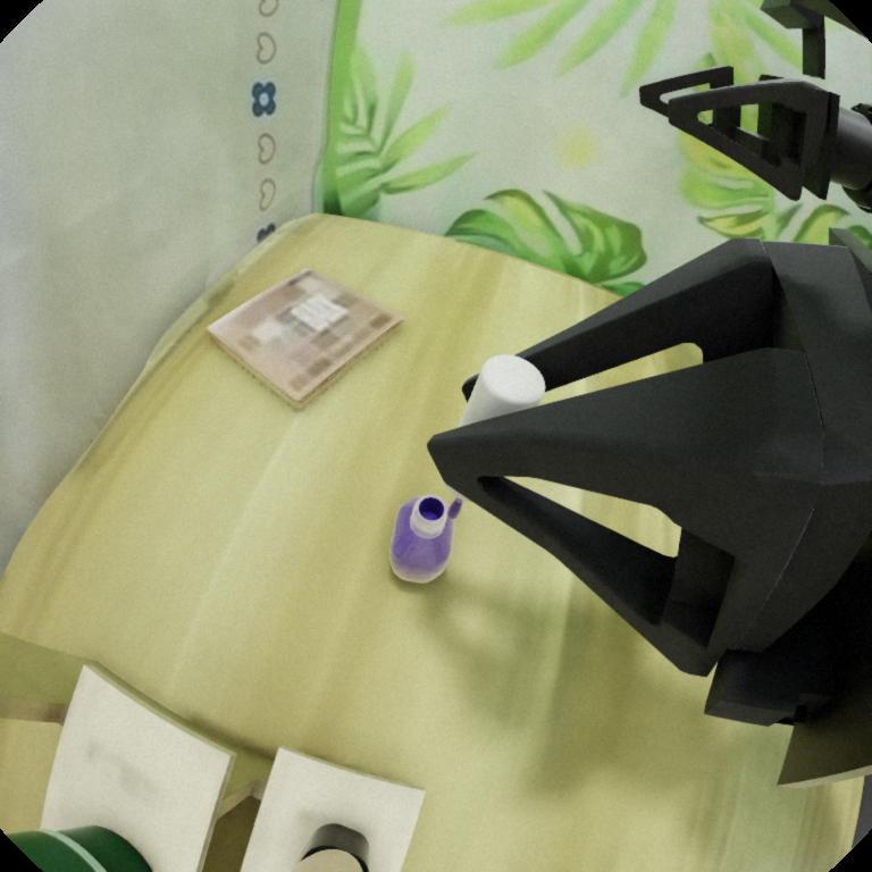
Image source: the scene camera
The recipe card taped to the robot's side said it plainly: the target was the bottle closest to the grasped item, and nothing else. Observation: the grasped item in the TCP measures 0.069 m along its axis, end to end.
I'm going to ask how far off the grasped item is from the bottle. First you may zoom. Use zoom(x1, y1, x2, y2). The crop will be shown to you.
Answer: zoom(370, 460, 490, 580)
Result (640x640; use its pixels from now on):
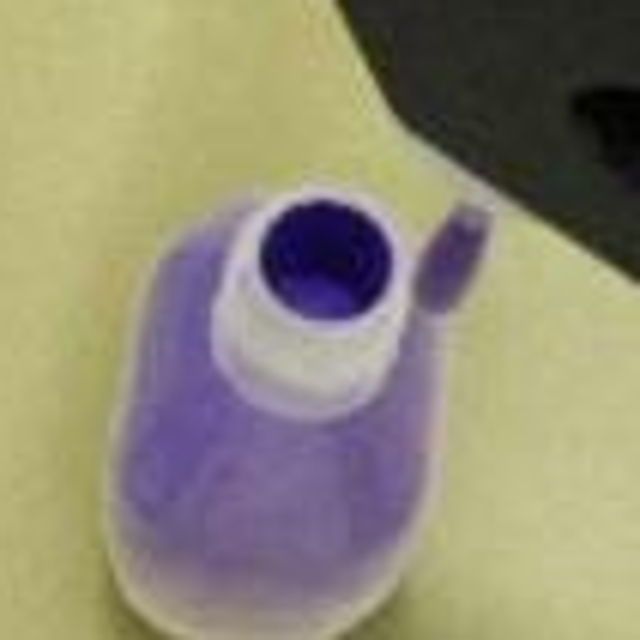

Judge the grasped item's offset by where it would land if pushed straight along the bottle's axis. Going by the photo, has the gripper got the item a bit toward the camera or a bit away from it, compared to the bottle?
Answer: A bit toward the camera, 3 mm.

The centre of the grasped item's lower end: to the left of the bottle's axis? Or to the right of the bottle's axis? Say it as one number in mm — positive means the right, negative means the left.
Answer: 8

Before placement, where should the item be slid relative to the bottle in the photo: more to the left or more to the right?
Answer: It should be slid more to the left.
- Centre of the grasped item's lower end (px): [435, 294]
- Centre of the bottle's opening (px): [326, 259]
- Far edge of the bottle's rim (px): [347, 204]
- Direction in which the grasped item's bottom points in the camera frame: [-0.16, 0.58, 0.80]

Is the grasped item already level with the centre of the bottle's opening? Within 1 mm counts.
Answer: No
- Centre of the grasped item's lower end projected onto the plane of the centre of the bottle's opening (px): [420, 331]
